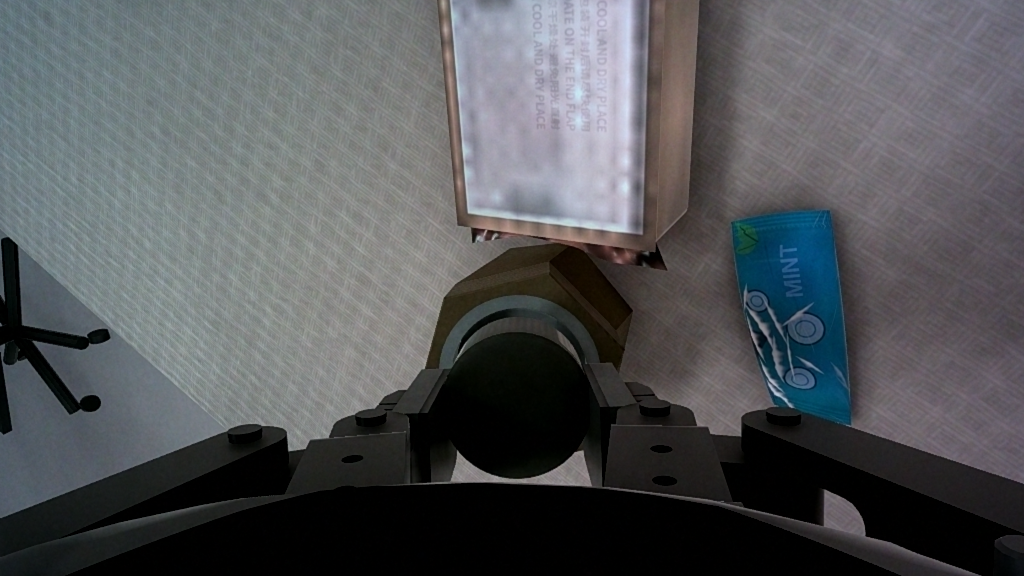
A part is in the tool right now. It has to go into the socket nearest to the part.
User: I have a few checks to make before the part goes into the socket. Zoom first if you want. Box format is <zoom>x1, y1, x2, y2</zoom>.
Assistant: <zoom>390, 250, 640, 500</zoom>
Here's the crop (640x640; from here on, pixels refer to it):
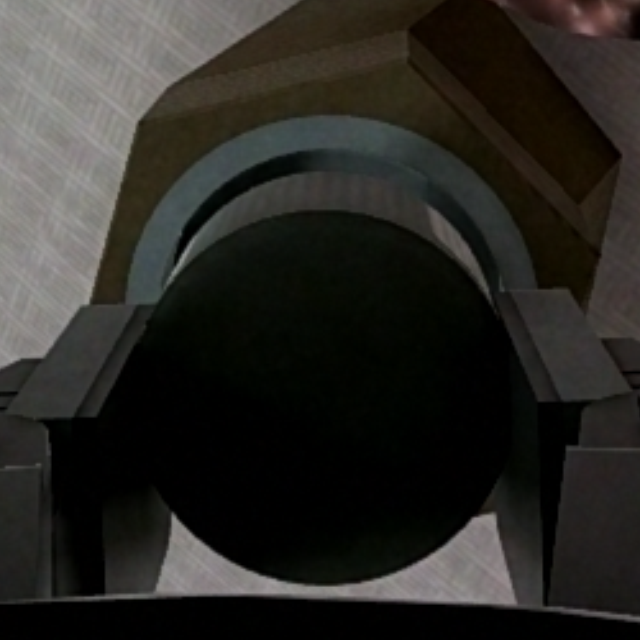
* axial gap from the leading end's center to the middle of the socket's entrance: 15.2 mm
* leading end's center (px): (327, 333)
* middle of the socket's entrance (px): (331, 319)
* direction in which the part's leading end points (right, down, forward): [0.03, -0.10, 0.99]

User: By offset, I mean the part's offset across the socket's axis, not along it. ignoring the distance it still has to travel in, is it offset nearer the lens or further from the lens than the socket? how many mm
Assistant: nearer the lens, 3.4 mm

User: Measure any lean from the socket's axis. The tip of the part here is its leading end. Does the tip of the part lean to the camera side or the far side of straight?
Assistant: It leans to the far side, by 4°.

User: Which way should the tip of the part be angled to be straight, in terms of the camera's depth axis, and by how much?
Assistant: Toward the camera, 4°
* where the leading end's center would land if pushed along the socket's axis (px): (334, 287)
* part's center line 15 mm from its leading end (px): (325, 376)
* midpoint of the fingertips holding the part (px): (327, 429)
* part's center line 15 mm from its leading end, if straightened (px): (320, 388)
